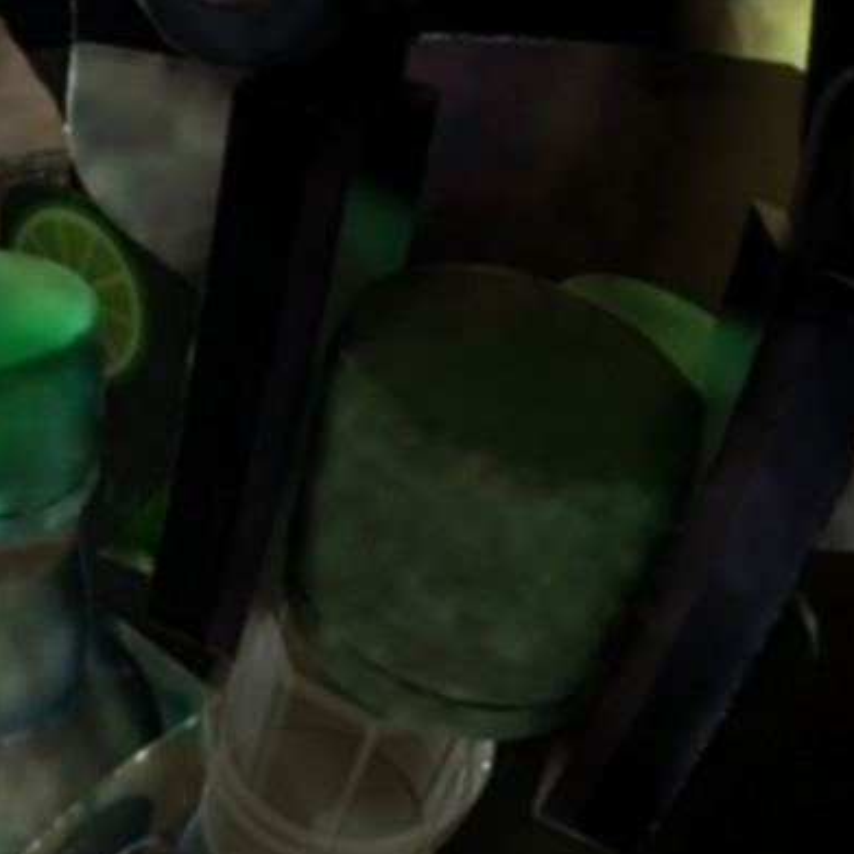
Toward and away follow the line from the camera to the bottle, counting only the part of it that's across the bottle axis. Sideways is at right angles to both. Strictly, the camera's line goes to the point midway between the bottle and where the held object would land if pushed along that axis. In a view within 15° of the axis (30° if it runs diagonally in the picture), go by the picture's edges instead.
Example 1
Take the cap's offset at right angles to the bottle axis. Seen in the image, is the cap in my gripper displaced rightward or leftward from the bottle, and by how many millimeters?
Rightward, 3.9 mm
